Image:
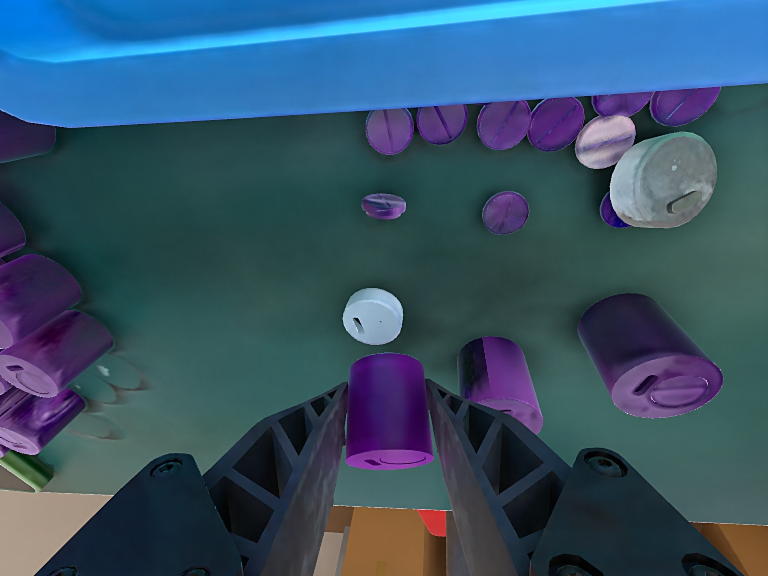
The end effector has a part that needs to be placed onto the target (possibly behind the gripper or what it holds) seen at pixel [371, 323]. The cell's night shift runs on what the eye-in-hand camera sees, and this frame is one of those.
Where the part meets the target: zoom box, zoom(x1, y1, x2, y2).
zoom(240, 230, 520, 510)
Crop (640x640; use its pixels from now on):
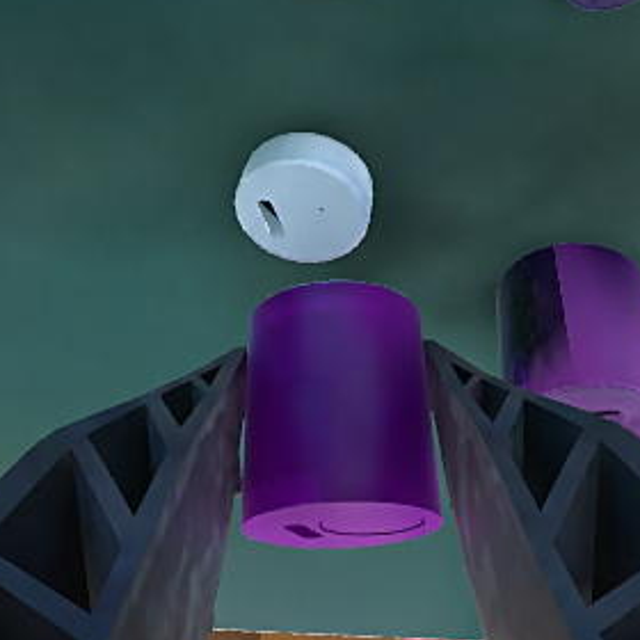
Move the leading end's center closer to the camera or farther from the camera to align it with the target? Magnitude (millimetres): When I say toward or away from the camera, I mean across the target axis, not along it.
Closer, 10 mm
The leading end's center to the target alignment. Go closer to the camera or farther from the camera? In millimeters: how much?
Closer, 10 mm
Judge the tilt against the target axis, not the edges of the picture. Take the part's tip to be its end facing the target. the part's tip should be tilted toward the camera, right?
no
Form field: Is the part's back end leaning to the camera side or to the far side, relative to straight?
The back end leans 15° to the far side.
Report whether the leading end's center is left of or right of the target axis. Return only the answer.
Right
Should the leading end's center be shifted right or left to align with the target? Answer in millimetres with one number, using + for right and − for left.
-9
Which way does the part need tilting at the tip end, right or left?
Right
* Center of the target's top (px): (301, 214)
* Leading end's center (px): (334, 320)
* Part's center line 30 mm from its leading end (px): (342, 527)
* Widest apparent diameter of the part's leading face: 170 px
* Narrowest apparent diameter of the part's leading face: 75 px
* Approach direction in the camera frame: [0.14, -0.55, 0.82]
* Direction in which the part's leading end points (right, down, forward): [-0.03, -0.77, 0.64]
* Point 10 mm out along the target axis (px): (290, 255)
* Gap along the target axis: 13 mm
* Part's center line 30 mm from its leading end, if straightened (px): (303, 499)
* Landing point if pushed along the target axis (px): (344, 265)
